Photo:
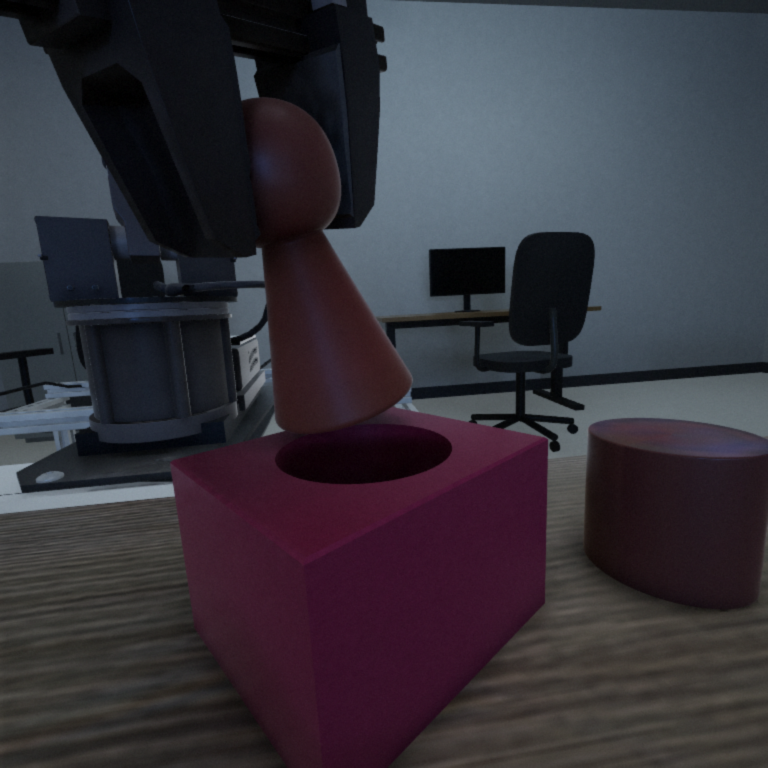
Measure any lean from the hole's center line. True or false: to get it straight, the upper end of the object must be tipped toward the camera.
False

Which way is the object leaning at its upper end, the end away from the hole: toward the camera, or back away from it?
Toward the camera

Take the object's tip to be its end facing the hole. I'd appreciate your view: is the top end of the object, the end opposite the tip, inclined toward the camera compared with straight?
Yes

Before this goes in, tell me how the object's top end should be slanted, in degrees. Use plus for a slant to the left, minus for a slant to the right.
-13.3°

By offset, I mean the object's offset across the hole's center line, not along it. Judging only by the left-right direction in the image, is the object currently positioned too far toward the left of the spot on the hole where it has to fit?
Yes

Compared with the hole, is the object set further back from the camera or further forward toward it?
Further back

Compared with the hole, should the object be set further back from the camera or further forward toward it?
Further forward
